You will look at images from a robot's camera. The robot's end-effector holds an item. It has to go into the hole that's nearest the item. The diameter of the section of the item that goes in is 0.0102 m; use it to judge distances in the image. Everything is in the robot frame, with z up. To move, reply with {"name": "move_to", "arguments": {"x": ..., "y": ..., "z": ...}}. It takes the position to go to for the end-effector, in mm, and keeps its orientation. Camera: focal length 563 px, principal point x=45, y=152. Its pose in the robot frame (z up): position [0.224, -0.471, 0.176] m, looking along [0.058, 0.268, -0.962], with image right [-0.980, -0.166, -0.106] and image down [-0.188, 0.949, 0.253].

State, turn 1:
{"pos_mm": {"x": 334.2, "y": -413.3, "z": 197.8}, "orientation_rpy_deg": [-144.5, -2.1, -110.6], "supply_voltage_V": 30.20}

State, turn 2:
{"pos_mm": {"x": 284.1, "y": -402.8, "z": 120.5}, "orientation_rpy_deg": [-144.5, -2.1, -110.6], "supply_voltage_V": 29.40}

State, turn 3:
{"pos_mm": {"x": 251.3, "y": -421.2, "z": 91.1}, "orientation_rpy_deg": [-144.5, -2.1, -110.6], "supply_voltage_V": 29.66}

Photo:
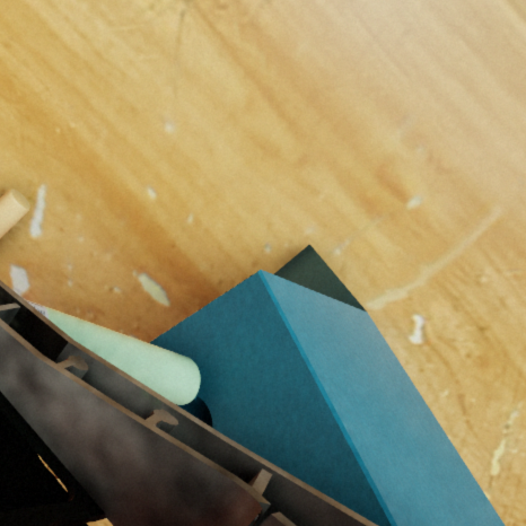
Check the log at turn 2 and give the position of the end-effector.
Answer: {"x": 284.1, "y": -402.8, "z": 120.5}
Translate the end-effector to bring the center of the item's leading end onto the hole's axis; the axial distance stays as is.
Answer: {"name": "move_to", "arguments": {"x": 251.2, "y": -414.9, "z": 95.3}}
